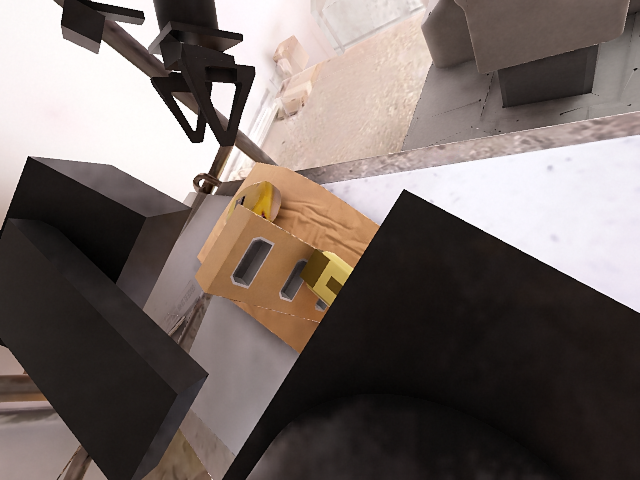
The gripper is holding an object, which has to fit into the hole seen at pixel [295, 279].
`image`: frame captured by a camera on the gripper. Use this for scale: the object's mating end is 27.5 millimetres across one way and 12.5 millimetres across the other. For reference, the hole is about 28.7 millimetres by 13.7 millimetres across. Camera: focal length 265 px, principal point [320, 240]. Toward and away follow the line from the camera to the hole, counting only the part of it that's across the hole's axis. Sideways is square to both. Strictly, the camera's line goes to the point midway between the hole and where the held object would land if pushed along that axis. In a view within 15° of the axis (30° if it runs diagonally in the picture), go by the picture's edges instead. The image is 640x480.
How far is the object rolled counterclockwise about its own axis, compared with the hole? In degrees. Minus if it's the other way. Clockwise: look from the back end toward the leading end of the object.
+7
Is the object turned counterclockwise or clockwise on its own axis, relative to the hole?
Counterclockwise
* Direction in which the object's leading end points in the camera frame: [-0.63, -0.48, 0.61]
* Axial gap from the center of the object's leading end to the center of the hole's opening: 4.3 mm
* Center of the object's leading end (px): [313, 263]
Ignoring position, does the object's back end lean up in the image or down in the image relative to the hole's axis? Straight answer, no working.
Down
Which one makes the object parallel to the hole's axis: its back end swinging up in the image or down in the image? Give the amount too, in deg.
5° up
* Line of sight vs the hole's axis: 45°
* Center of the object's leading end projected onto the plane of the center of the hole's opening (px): [309, 261]
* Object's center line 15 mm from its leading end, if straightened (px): [326, 272]
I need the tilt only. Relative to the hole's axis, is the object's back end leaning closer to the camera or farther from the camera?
Farther
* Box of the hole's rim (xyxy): [280, 261, 311, 300]
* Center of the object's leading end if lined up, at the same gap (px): [299, 282]
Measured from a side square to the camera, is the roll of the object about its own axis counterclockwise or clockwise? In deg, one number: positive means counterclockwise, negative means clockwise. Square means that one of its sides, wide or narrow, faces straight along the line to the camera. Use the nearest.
+17
